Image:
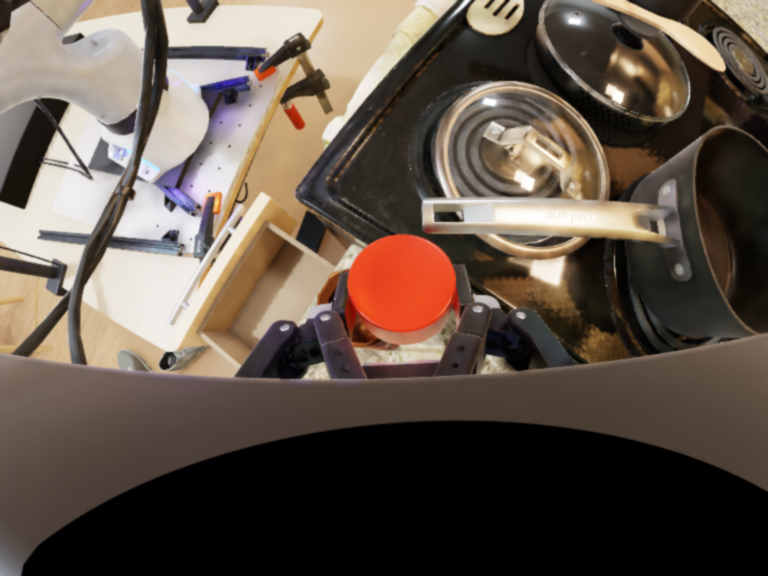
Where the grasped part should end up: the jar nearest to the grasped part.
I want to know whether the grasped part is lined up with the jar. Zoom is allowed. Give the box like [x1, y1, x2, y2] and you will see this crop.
[190, 170, 520, 500]
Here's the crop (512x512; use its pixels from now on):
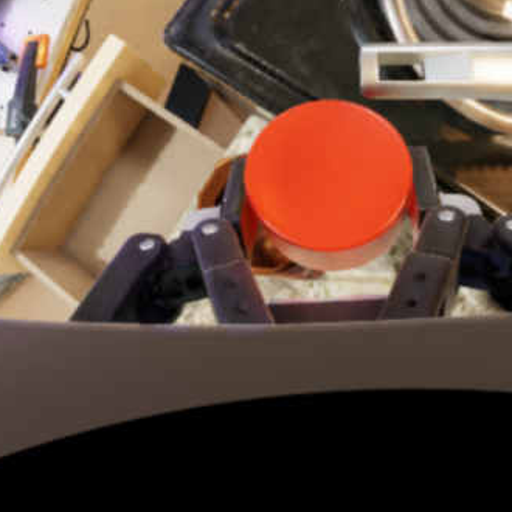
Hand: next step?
Swing the grasped part's rear end 2° right and 16° down in the image, pivoting on its leading end. Shift the grasped part 0.0306 m left and 0.0042 m down in the image. Then push it straight on.
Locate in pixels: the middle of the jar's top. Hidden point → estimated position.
(255, 214)
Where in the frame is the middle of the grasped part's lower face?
(332, 201)
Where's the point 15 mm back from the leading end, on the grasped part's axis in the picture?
(330, 186)
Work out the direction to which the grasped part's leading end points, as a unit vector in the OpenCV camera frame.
[0.11, 0.37, 0.92]
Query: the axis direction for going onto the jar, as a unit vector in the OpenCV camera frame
[0.07, 0.10, 0.99]
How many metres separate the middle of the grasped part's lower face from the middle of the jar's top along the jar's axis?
Can't tell exactly when looking along the axis: roughly 0.0050 to 0.0280 m. A side view would settle it.
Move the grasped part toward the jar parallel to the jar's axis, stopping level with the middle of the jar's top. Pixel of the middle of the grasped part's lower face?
(333, 203)
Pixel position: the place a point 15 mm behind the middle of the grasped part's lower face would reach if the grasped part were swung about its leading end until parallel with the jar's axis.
(332, 198)
